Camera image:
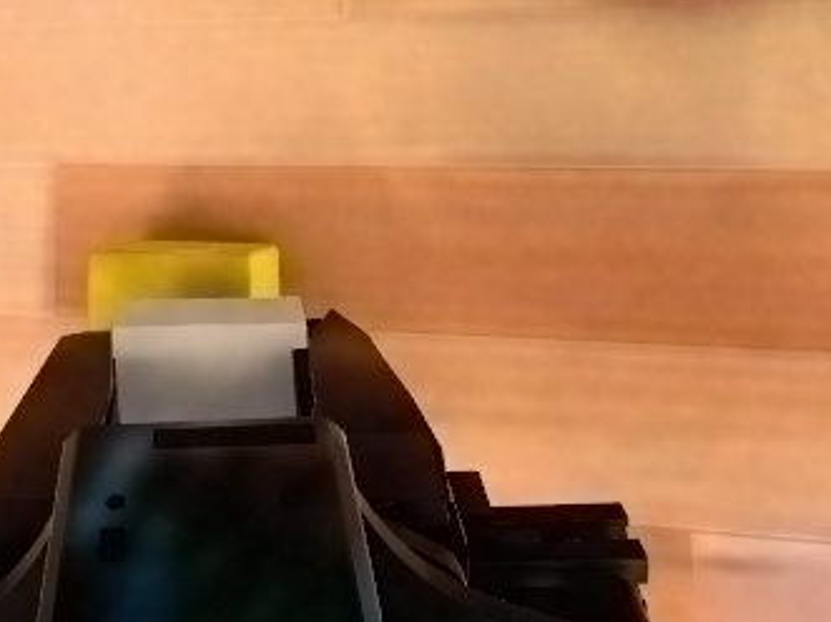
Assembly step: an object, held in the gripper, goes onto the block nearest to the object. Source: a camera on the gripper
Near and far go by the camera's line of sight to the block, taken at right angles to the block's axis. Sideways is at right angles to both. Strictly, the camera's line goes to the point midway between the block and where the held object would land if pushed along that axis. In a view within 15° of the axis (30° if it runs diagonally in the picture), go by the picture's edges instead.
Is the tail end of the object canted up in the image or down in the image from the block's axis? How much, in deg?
down, 15 degrees
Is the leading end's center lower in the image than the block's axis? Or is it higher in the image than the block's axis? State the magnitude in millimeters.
lower, 10.5 mm
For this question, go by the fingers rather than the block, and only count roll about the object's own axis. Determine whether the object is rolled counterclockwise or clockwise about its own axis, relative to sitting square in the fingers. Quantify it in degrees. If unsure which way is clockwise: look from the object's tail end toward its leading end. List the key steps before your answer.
Across its leading end, its midline runs from [121, 390] to [303, 387]
Square in the fingers, that would run from [121, 392] to [302, 385]
So it's rolled about 2° clockwise
=> clockwise, 2 degrees
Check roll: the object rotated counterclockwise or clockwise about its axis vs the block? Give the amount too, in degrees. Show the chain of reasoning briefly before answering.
Across its leading end, its midline runs from [121, 390] to [303, 387]
Matched to the block, that would run from [121, 388] to [303, 389]
So it's rolled about 1° counterclockwise
=> counterclockwise, 1 degree
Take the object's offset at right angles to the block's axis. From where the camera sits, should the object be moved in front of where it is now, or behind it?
behind
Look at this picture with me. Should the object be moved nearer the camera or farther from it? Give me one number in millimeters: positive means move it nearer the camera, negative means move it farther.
-5.9 mm
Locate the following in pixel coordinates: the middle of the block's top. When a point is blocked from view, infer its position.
[166, 338]
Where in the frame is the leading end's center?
[211, 388]
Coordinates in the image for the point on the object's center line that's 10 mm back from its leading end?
[212, 411]
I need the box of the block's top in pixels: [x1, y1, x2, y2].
[83, 247, 253, 435]
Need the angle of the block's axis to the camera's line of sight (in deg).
16 degrees
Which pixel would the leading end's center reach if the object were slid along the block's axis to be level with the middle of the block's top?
[227, 377]
